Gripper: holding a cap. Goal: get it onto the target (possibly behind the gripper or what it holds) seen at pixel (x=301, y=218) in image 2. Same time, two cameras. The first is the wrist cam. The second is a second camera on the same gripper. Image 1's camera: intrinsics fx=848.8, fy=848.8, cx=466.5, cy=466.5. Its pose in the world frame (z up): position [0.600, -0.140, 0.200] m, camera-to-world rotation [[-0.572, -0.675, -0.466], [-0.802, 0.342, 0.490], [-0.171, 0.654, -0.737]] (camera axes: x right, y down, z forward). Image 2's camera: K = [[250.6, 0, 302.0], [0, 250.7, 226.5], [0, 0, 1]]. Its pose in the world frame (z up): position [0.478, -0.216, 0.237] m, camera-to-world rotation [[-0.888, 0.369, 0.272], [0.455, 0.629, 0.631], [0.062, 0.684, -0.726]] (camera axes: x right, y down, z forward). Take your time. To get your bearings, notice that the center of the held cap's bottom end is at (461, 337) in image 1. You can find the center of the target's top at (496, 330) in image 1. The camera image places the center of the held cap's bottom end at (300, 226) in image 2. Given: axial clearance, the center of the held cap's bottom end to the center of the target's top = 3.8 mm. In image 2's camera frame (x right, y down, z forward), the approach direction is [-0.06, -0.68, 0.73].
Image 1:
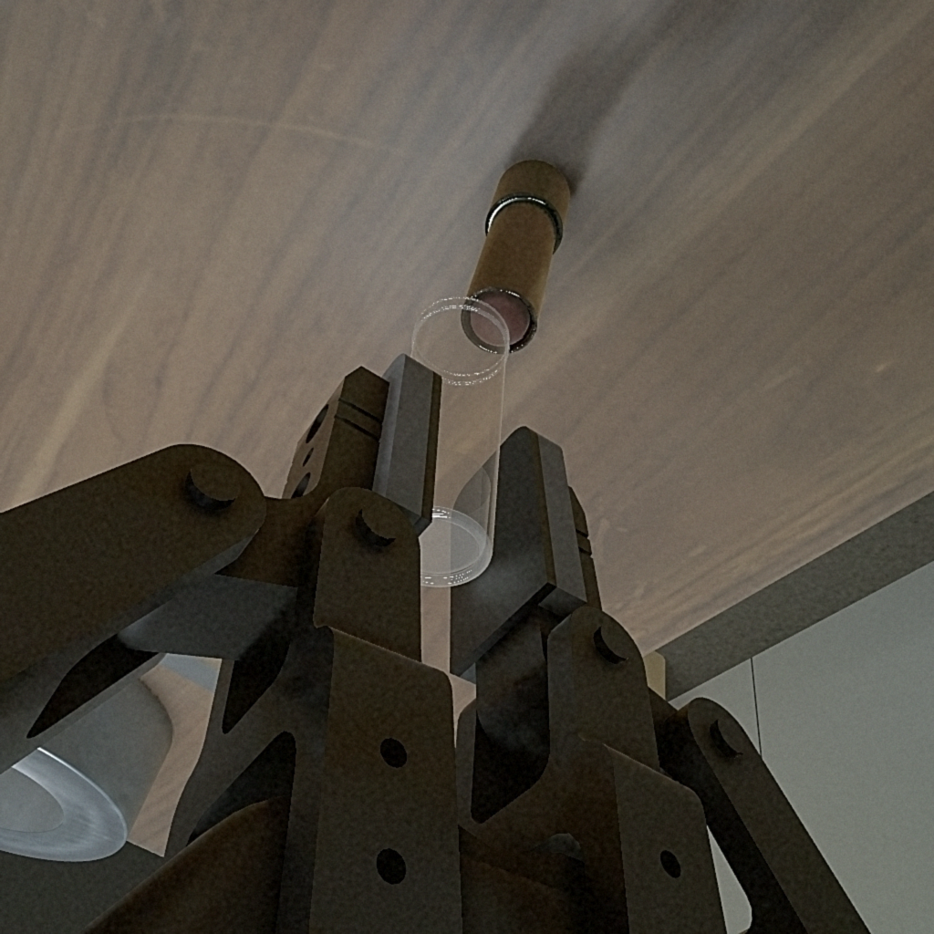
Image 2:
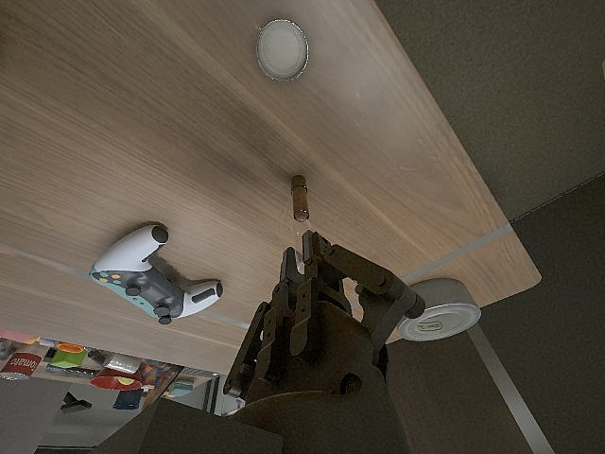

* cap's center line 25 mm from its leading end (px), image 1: (449, 425)
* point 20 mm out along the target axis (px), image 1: (479, 392)
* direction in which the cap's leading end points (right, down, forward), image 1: [0.07, -0.70, 0.72]
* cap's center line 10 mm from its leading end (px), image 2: (301, 232)
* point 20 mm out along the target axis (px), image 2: (302, 233)
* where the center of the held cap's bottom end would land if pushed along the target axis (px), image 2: (300, 223)
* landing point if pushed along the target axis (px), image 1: (465, 326)
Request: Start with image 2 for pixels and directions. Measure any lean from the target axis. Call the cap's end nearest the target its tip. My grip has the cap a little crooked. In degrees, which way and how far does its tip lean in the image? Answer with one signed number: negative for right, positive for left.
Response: 3.7°
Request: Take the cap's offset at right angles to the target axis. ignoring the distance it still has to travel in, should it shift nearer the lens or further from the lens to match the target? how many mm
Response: nearer the lens, 5.9 mm
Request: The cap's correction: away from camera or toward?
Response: Toward the camera.
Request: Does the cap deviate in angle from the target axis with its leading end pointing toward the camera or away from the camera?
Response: away
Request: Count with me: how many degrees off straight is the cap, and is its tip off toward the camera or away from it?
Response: 5.0 degrees, away from the camera.
